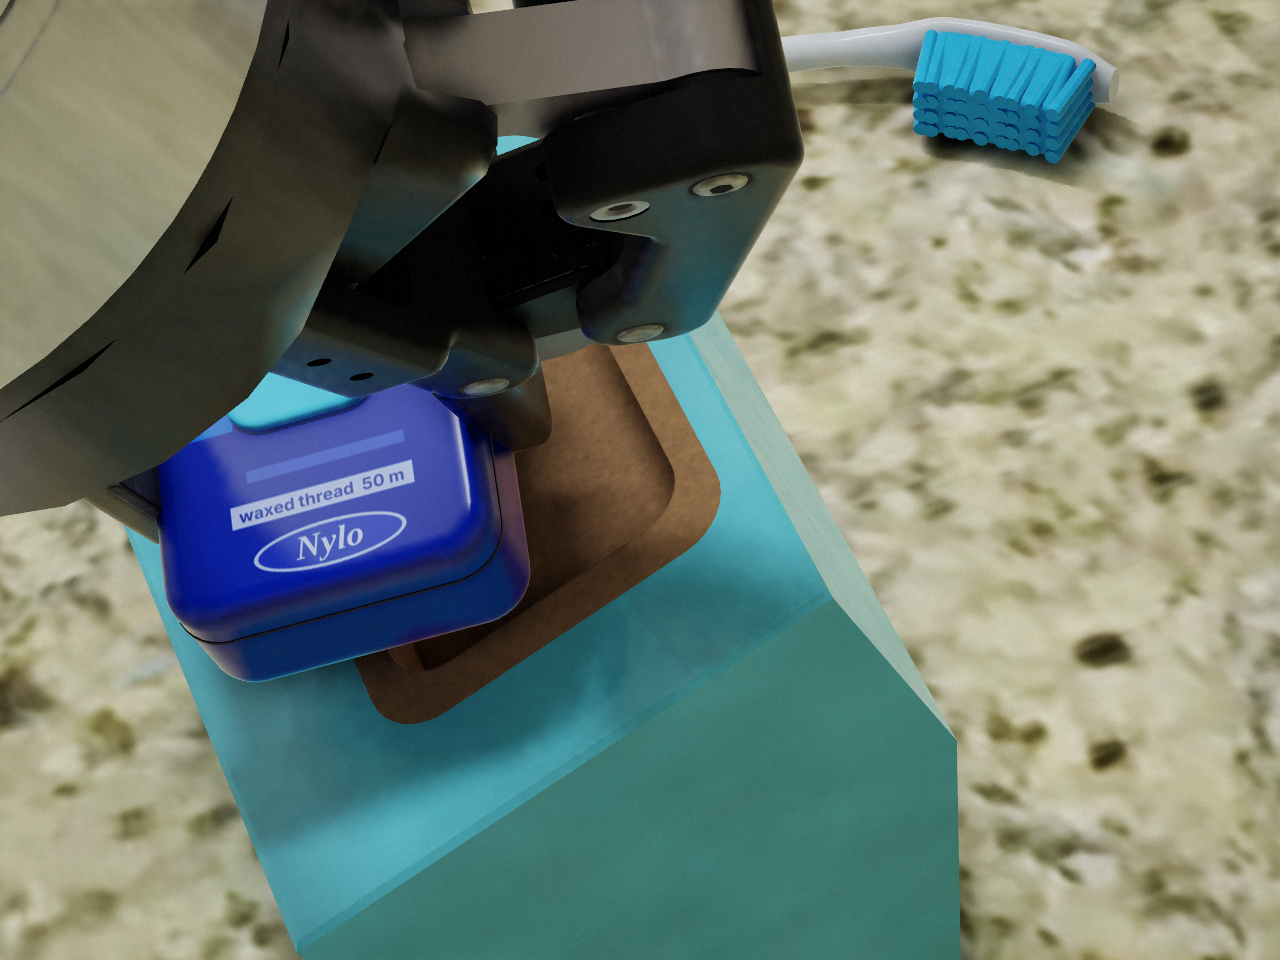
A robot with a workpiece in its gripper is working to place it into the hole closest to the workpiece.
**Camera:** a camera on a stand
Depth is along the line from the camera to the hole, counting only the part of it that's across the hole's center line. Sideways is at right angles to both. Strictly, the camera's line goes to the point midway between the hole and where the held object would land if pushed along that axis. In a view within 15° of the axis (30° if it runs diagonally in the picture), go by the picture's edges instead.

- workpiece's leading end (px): x=353, y=445
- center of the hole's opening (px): x=466, y=430
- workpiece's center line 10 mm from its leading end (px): x=324, y=406
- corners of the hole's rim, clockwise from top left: x=260, y=366, x=524, y=186, x=690, y=500, x=405, y=690
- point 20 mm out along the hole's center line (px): x=383, y=342
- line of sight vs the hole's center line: 44 degrees
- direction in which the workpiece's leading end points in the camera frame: [0.27, 0.44, 0.86]
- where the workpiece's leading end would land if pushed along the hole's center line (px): x=399, y=492
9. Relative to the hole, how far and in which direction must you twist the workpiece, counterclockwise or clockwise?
Twist it 17° counterclockwise.
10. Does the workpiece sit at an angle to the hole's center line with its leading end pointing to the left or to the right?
left
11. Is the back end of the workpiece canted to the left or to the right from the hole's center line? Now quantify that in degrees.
right, 5 degrees
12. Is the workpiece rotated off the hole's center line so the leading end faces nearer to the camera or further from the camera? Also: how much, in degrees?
further, 12 degrees
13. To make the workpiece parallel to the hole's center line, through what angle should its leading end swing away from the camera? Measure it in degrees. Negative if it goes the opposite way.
-12
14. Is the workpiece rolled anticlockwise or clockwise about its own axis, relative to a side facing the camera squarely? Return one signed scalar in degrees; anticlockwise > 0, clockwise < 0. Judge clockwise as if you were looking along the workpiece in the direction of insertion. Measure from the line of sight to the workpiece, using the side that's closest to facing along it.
-25
